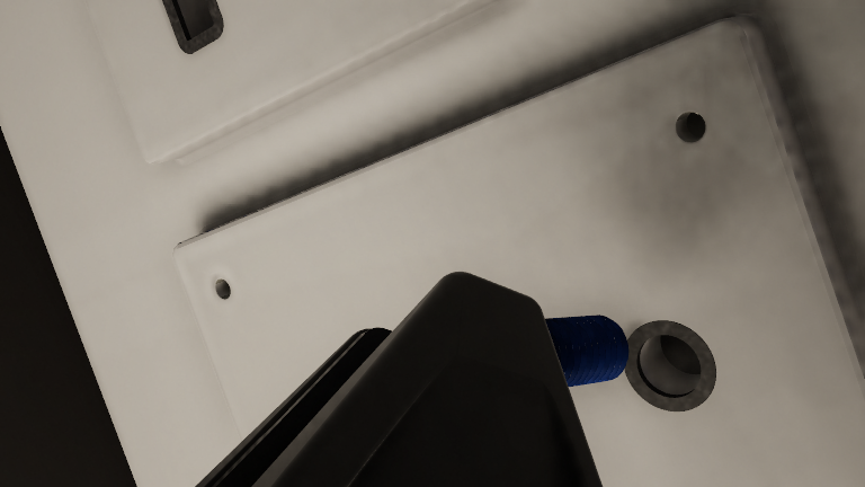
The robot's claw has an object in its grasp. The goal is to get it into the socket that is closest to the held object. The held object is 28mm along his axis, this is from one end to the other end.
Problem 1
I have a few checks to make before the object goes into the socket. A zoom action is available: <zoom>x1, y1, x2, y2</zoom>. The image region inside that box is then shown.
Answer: <zoom>510, 170, 770, 430</zoom>
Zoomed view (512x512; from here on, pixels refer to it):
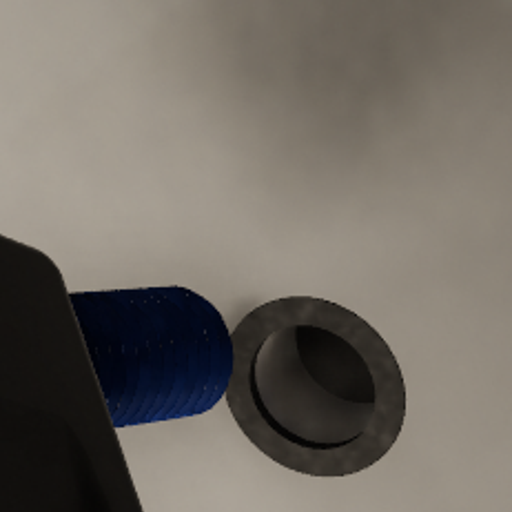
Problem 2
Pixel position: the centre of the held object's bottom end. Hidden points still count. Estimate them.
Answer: (177, 351)
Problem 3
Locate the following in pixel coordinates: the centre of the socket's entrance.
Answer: (311, 387)
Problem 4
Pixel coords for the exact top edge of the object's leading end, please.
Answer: (189, 287)
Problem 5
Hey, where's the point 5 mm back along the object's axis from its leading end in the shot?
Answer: (132, 356)
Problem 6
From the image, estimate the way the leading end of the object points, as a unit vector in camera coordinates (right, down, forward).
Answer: [0.68, 0.02, 0.74]
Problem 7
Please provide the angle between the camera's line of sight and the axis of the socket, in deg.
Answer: 29
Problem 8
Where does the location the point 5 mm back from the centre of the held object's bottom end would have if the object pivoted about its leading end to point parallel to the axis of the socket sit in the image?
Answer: (144, 378)
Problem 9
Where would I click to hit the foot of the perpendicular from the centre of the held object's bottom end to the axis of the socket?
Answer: (239, 457)
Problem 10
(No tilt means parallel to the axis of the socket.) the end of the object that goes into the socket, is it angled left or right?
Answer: right
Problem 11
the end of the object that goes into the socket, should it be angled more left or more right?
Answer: left
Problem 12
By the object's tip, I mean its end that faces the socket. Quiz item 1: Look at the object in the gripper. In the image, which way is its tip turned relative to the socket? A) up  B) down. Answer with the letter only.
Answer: B
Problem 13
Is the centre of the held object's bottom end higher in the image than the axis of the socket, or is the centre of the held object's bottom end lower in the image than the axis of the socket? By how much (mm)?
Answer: 6 mm higher
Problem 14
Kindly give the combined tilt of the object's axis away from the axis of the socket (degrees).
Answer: 17
